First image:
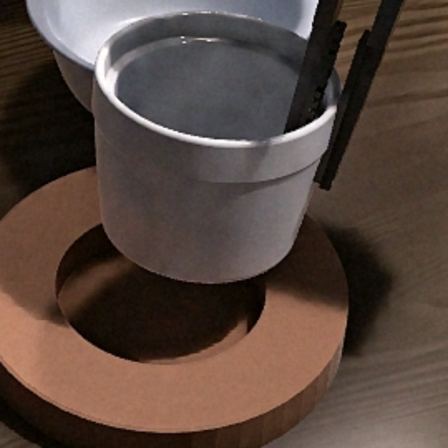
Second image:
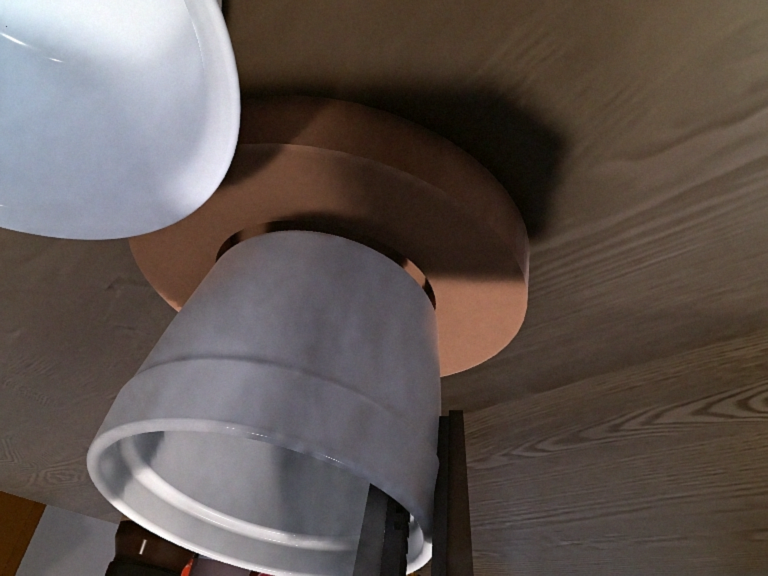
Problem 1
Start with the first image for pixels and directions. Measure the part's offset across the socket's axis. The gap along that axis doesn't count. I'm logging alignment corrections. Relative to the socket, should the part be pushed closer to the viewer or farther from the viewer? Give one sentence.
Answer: It should be pushed closer to the viewer.
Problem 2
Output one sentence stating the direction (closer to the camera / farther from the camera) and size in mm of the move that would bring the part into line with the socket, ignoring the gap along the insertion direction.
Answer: Move it 14.1 mm closer to the camera.
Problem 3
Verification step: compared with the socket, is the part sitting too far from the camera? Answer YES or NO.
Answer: YES
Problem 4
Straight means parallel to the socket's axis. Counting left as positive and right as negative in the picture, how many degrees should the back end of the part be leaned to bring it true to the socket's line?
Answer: 2.8°
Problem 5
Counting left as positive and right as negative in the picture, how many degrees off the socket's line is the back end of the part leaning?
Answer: -2.8°
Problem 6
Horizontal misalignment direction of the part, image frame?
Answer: right
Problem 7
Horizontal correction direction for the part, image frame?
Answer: left
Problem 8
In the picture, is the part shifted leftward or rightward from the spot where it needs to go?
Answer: It's shifted rightward.
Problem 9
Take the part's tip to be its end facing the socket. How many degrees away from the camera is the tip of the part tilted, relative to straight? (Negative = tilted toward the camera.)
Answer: -7.8°
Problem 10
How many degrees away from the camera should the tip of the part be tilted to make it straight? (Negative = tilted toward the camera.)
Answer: 7.8°
